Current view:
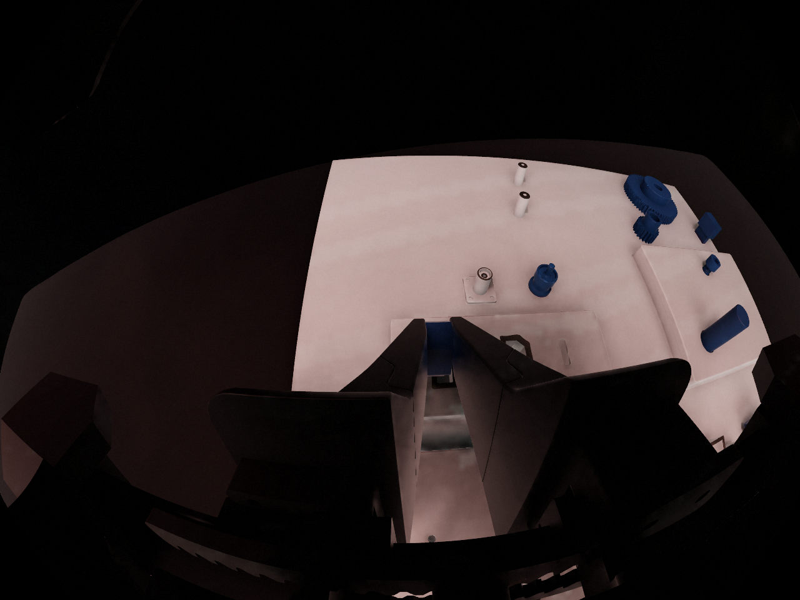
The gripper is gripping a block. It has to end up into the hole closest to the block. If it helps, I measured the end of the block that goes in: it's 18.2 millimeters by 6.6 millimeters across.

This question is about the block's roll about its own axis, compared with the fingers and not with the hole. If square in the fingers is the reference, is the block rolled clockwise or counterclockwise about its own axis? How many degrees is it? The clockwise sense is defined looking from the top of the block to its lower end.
1.1° clockwise
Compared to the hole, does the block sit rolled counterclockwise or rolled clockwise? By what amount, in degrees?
1.3° clockwise
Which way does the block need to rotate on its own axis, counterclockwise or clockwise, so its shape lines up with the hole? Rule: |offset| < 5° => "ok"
ok
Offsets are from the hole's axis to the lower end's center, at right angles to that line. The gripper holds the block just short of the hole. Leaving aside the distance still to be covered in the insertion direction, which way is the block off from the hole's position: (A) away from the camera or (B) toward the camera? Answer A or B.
B
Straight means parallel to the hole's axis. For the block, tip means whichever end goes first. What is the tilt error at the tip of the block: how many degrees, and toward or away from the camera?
6.7° away from the camera
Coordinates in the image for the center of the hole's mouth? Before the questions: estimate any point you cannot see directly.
(443, 362)
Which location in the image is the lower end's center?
(435, 354)
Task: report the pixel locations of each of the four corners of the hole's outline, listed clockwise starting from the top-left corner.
(434, 344), (449, 343), (453, 382), (437, 383)
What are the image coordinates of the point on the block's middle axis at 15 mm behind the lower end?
(437, 344)
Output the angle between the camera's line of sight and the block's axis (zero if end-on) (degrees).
14.7
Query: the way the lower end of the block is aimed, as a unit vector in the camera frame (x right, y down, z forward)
[0.05, 0.42, 0.91]
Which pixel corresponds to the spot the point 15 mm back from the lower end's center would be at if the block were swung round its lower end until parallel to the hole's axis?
(438, 340)
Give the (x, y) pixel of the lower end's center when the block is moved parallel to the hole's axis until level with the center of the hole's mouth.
(432, 367)
